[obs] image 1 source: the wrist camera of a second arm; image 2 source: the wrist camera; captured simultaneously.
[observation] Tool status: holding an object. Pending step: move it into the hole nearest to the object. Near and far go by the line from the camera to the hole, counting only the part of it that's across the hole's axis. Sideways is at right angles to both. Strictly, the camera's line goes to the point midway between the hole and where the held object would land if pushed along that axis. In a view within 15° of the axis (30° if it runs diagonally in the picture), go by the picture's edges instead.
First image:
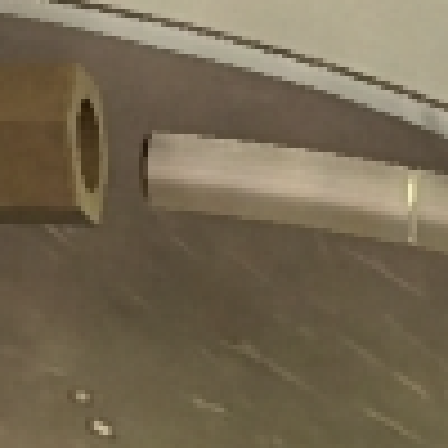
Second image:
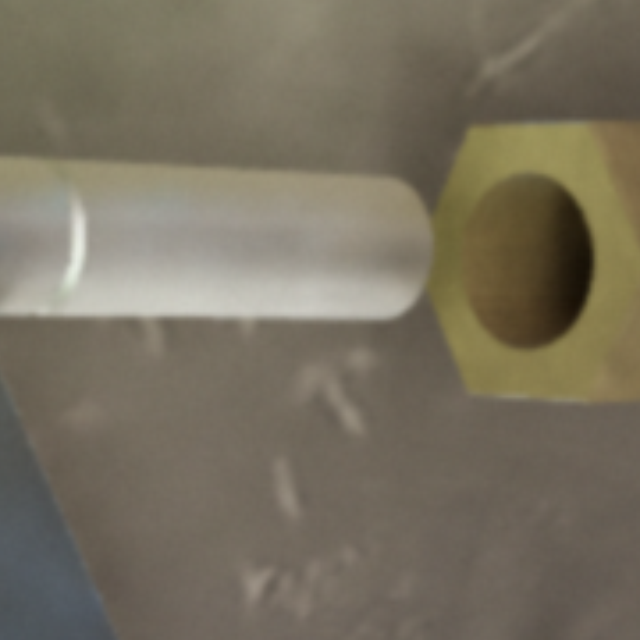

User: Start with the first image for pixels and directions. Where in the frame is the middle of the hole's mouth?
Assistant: (89, 145)
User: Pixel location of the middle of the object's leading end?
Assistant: (146, 169)
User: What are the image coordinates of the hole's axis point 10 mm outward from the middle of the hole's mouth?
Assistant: (197, 150)
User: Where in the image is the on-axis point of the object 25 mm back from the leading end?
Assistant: (407, 205)
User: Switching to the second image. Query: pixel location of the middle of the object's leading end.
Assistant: (392, 248)
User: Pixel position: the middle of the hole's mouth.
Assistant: (525, 260)
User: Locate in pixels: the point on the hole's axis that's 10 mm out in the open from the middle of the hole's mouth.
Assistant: (397, 262)
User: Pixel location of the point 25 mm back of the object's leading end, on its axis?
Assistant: (35, 237)
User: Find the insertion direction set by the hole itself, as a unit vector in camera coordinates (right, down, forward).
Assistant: [0.78, -0.03, 0.63]
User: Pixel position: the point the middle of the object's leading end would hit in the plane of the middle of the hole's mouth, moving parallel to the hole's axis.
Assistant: (445, 247)
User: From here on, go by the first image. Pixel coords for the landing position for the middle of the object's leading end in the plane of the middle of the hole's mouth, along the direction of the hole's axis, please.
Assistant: (102, 167)
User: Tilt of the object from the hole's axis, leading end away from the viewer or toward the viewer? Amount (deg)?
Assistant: toward, 1 degree
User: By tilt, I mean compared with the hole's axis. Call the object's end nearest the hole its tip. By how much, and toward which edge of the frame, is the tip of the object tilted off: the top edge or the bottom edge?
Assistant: 2° toward the top edge
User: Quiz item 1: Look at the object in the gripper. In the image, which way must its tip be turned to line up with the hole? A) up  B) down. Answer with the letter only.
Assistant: B
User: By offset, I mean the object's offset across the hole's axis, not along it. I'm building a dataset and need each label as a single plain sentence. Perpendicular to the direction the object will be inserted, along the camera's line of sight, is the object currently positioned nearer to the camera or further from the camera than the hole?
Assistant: It is positioned further from the camera.
